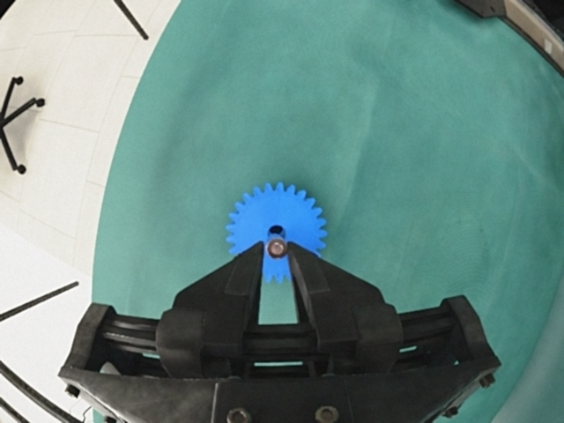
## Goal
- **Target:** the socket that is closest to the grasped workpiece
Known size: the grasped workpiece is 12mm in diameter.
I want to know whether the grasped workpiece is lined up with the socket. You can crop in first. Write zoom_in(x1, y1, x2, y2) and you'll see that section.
zoom_in(220, 190, 320, 290)
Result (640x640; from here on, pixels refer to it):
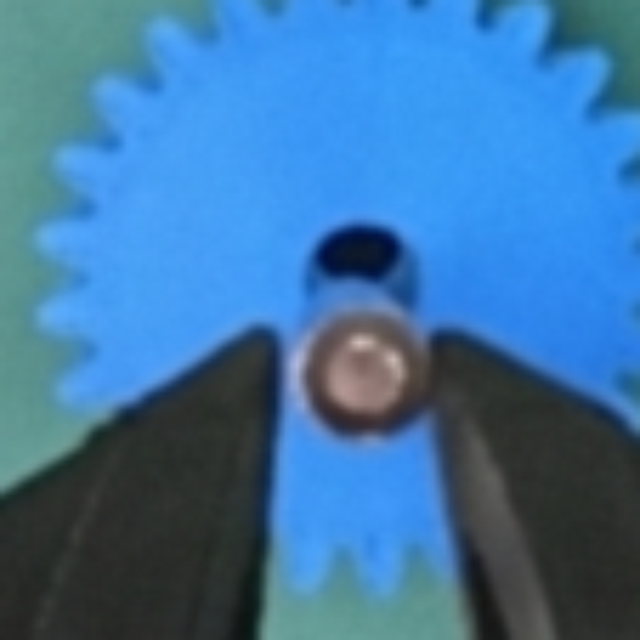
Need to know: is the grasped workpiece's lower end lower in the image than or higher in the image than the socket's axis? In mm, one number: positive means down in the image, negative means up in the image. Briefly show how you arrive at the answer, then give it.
Leading end at (348, 331), socket at (362, 279)
Gap along the axis ≈ 16.4 mm
Pushed straight in, it lands at (347, 311)
Its miss has a component of 31.1 px down in the image
Scale that way ≈ 8.06 px/mm
Offset = 31.1 / 8.06 = 3.9 mm
Answer: +3.9
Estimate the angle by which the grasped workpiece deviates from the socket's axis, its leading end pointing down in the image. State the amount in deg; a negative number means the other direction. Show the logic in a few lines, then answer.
Leading end at (348, 331)
50 mm back along its center line: (364, 376)
If it were straight, that would be at (356, 422)
The difference has a component of 45.8 px up in the image
At about 11.62 px/mm, that's 45.8 / 11.62 = 3.9 mm
Its rear end leans asin(3.9 / 50) = 4° that way, so its leading end points down in the image
Answer: +4
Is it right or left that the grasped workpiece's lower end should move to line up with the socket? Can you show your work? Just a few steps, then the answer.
Leading end at (348, 331), socket at (362, 279)
Gap along the axis ≈ 16.4 mm
Pushed straight in, it lands at (347, 311)
Its miss has a component of 15.9 px left
Scale that way ≈ 8.14 px/mm
Offset = 15.9 / 8.14 = 2.0 mm
Answer: right
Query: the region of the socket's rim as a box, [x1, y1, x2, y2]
[307, 225, 418, 334]
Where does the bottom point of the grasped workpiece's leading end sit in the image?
(349, 384)
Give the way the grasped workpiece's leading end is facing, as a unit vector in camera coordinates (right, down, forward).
[-0.05, 0.04, 1.00]
